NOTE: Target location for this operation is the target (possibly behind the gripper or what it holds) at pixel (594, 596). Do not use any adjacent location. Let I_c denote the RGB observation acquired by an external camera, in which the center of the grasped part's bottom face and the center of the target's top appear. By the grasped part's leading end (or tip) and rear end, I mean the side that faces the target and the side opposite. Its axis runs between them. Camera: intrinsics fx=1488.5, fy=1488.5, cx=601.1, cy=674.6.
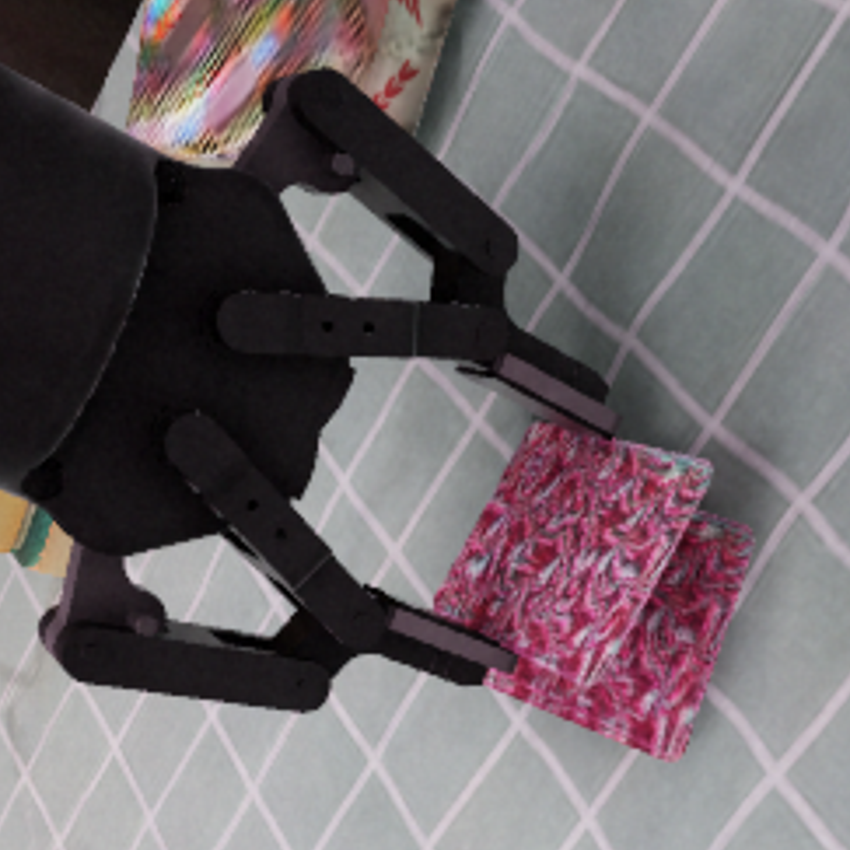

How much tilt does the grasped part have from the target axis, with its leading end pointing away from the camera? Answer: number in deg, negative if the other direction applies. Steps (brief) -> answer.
Leading end at x=540, y=582
10 mm back along its center line: x=510, y=562
If it were straight, that would be at x=510, y=573
The difference has a component of 5.1 px further from the camera
At about 2.81 px/mm, that's 5.1 / 2.81 = 1.8 mm
Its rear end leans asin(1.8 / 10) = 10° that way, so its leading end points nearer to the camera
Answer: -10
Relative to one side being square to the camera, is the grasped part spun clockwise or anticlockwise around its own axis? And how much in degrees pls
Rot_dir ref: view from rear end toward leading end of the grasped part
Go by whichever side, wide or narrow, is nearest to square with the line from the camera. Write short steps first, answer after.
Across its leading end, its midline runs from x=502, y=646 to x=578, y=518
Square to the camera, that would run from x=499, y=644 to x=581, y=519
So it's rolled about 5° anticlockwise
Answer: 5° anticlockwise
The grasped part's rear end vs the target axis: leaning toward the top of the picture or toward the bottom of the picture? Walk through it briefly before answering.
Leading end at x=540, y=582
10 mm back along its center line: x=510, y=562
If it were straight, that would be at x=510, y=573
The difference has a component of 11.5 px toward the top of the picture
At about 4.24 px/mm, that's 11.5 / 4.24 = 2.7 mm
Its rear end leans asin(2.7 / 10) = 16° that way, so its leading end points toward the bottom of the picture
Answer: Up
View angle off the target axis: 45°
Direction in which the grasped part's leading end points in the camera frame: [0.70, 0.44, 0.57]
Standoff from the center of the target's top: 19.4 mm
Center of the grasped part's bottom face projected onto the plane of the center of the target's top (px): x=595, y=596
